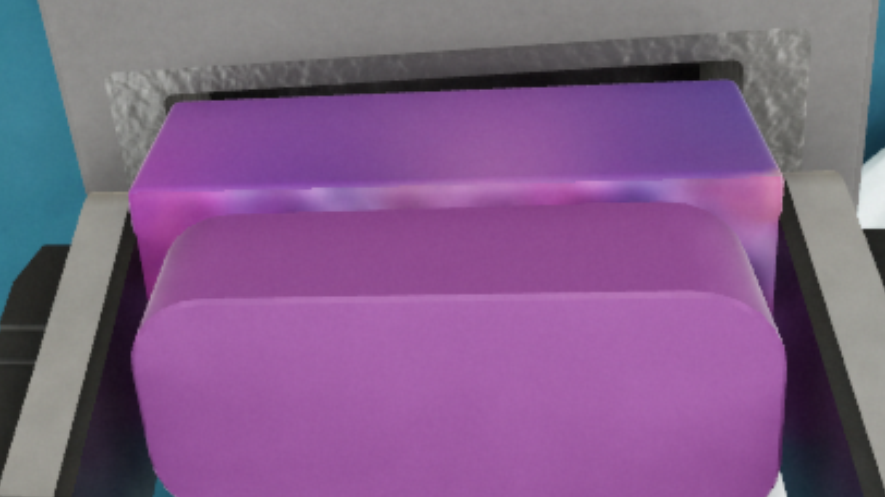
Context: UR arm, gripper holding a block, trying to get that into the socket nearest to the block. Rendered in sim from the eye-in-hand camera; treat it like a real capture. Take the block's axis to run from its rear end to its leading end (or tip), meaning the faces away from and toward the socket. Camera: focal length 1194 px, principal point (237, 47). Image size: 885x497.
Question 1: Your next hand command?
Tilt the block's rear end 4.6 degrees farther from the camera, pivoting on its leading end. Then guide it straight in.
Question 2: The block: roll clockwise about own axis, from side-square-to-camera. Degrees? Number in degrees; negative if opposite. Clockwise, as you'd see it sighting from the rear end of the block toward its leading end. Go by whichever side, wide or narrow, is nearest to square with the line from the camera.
-1.3
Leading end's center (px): (448, 208)
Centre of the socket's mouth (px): (449, 198)
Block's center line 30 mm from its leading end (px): (453, 375)
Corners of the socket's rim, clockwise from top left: (162, 95), (743, 58), (732, 300), (207, 314)
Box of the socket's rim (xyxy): [162, 58, 743, 314]
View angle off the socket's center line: 34.9 degrees
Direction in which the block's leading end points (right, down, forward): [0.15, -0.39, 0.91]
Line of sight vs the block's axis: 30.7 degrees
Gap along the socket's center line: 2.4 mm
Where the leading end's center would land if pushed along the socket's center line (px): (448, 196)
